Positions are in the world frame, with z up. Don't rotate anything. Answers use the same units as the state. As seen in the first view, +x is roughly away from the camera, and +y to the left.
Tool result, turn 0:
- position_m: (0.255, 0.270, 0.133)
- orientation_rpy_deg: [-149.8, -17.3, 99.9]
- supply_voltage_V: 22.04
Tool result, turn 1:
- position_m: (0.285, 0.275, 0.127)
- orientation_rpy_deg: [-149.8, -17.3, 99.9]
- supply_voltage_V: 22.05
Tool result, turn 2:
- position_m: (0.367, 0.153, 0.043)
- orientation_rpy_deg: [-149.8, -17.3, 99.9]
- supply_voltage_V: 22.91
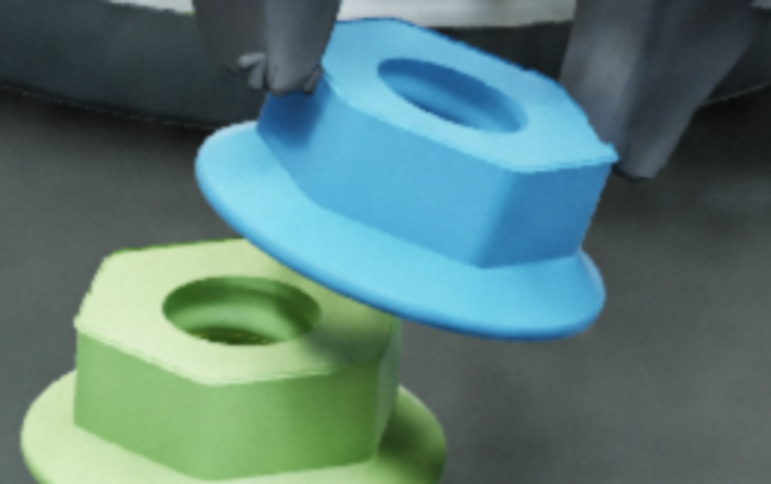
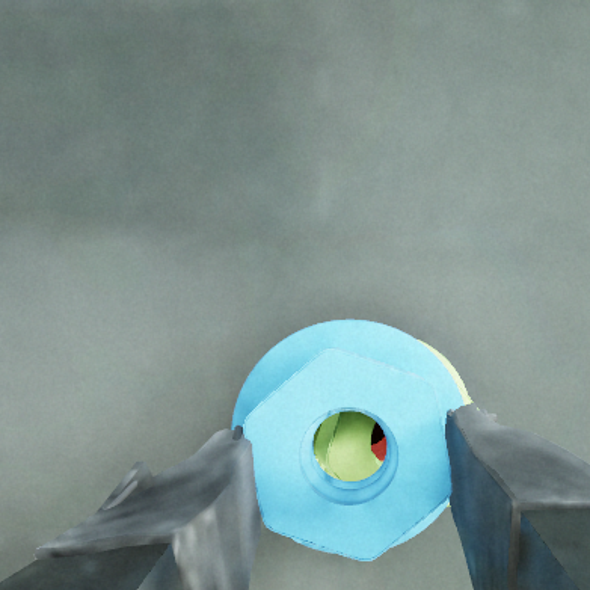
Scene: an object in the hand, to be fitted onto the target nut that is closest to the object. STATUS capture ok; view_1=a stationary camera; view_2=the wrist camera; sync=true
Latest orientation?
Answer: [-149.8, -17.3, 99.9]

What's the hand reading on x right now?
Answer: 0.367

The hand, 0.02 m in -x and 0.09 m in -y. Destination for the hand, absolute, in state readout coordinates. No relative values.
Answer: (0.347, 0.063, 0.043)

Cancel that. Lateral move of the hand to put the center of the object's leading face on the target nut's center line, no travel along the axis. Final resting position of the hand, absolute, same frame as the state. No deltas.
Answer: (0.368, 0.165, 0.043)
